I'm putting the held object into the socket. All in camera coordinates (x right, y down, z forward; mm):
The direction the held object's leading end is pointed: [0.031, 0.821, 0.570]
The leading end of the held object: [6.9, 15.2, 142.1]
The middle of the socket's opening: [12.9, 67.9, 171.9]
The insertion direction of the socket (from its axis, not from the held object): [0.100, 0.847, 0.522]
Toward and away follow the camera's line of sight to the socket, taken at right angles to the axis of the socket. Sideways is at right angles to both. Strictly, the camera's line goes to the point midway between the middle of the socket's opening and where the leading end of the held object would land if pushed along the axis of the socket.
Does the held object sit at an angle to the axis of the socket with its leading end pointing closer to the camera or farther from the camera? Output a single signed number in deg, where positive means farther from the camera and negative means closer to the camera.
3
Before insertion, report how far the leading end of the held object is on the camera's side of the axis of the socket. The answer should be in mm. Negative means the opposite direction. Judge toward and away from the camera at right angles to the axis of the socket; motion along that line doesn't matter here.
-2.3
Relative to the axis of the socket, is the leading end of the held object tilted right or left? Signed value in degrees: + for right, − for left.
-4
